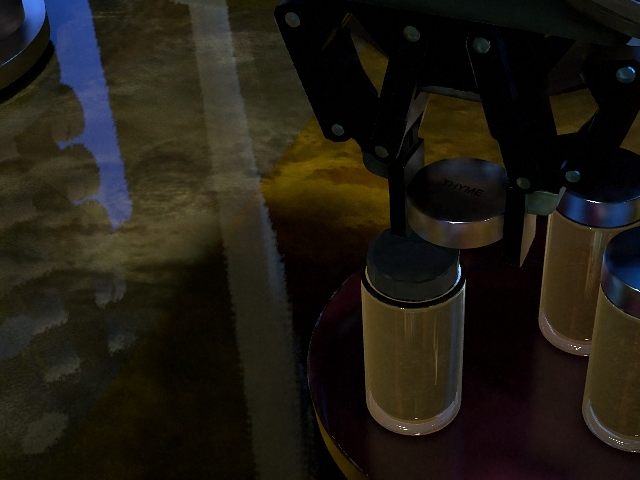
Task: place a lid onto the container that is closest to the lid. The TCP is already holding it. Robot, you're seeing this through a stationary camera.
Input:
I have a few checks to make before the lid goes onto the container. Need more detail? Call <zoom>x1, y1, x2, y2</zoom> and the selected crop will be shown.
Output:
<zoom>280, 80, 580, 380</zoom>
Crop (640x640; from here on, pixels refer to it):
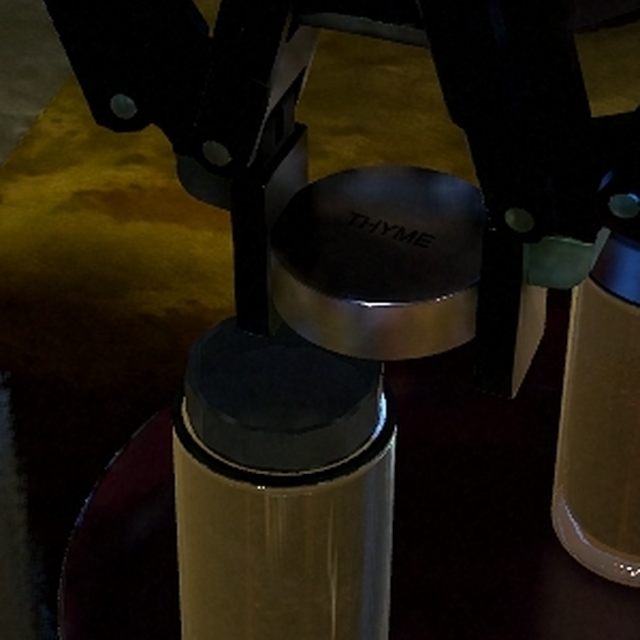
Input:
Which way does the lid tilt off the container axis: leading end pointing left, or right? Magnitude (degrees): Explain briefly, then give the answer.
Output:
Leading end at (388, 285)
10 mm back along its center line: (388, 242)
If it were straight, that would be at (390, 242)
The difference has a component of 1.4 px left
At about 5.51 px/mm, that's 1.4 / 5.51 = 0.3 mm
Its top leans asin(0.3 / 10) = 2° that way, so its leading end points right
=> Right, 2°
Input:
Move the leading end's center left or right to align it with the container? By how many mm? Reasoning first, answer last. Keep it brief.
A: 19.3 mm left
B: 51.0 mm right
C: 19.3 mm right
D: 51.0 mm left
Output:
Leading end at (388, 285), container at (283, 368)
Gap along the axis ≈ 15.7 mm
Pushed straight on, it lands at (386, 350)
Its miss has a component of 102.7 px right
Scale that way ≈ 5.31 px/mm
Offset = 102.7 / 5.31 = 19.3 mm
=> A
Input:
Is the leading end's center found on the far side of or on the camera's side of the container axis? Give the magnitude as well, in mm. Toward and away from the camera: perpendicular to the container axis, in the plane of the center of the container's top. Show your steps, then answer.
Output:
Leading end at (388, 285), container at (283, 368)
Gap along the axis ≈ 15.7 mm
Pushed straight on, it lands at (386, 350)
Its miss has a component of 19.4 px away from the camera
Scale that way ≈ 3.41 px/mm
Offset = 19.4 / 3.41 = 5.7 mm
=> Far side, 5.7 mm
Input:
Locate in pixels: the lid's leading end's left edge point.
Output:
(271, 286)
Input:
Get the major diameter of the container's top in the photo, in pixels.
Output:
196 px
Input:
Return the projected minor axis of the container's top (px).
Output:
127 px
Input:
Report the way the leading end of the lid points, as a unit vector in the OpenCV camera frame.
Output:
[0.08, 0.77, 0.63]
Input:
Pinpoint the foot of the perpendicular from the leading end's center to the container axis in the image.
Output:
(283, 303)
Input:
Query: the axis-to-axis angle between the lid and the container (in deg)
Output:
1°
